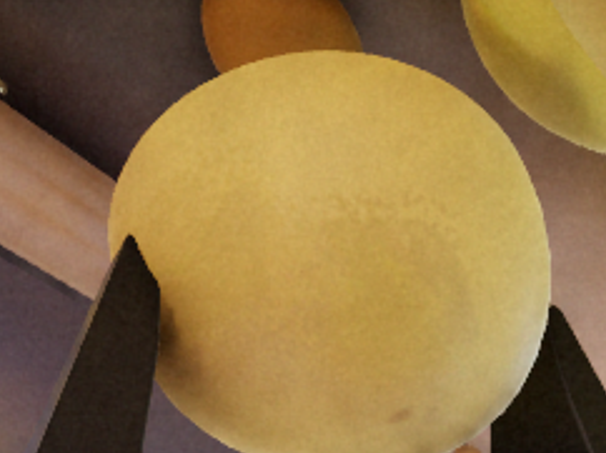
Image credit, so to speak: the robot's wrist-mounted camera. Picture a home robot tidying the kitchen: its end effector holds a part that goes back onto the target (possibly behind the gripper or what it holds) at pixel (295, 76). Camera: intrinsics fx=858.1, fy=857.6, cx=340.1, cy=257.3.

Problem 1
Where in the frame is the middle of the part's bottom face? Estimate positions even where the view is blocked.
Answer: (339, 260)

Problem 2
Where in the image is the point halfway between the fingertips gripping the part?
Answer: (346, 284)

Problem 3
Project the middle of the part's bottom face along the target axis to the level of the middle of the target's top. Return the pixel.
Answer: (298, 86)

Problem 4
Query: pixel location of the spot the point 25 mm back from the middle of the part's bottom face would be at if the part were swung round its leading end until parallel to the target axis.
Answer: (368, 388)

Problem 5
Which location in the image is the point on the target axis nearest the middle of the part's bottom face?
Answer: (335, 249)

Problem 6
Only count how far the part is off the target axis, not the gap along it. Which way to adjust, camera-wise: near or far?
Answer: Near.

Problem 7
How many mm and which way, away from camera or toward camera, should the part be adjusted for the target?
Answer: 2.3 mm toward the camera.

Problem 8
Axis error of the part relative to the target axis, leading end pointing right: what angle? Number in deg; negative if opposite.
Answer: -4

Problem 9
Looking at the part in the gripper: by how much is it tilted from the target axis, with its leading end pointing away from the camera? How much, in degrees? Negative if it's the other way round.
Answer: +1
